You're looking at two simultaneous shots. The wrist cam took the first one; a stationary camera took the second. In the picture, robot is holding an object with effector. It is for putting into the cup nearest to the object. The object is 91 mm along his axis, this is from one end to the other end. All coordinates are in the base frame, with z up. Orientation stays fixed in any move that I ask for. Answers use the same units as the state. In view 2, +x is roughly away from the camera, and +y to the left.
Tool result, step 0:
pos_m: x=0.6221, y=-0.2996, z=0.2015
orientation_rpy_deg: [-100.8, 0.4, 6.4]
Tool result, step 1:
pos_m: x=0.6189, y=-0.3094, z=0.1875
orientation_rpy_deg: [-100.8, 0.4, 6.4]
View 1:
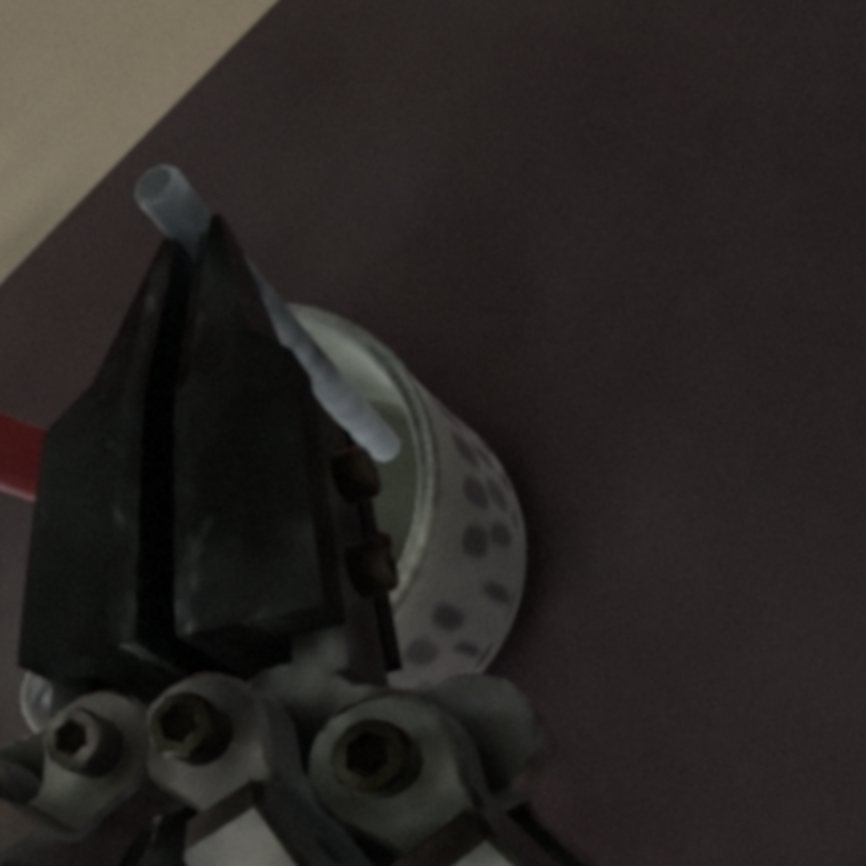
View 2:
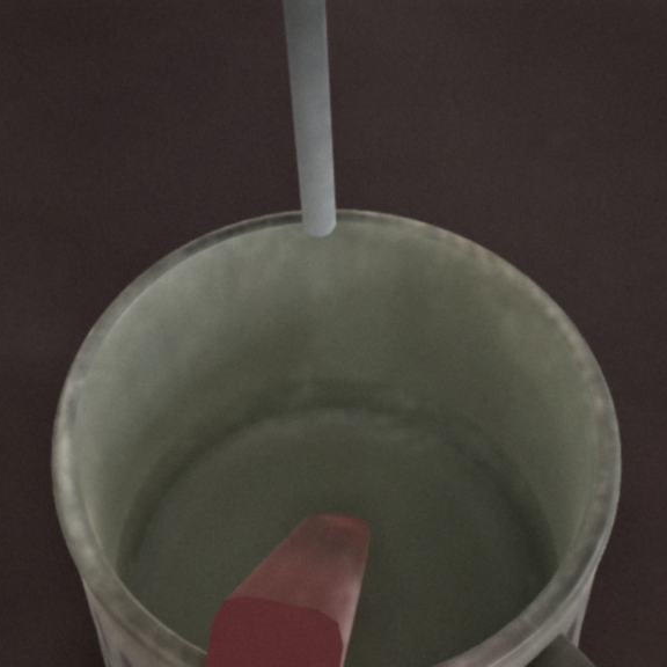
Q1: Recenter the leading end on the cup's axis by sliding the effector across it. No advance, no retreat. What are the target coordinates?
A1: x=0.5795, y=-0.3100, z=0.1875

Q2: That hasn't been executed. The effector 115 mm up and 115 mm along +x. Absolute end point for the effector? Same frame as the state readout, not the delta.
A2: x=0.7339, y=-0.3094, z=0.3025

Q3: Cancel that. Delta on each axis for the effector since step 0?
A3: x=-0.0032, y=-0.0098, z=-0.0140

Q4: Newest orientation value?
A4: [-100.8, 0.4, 6.4]
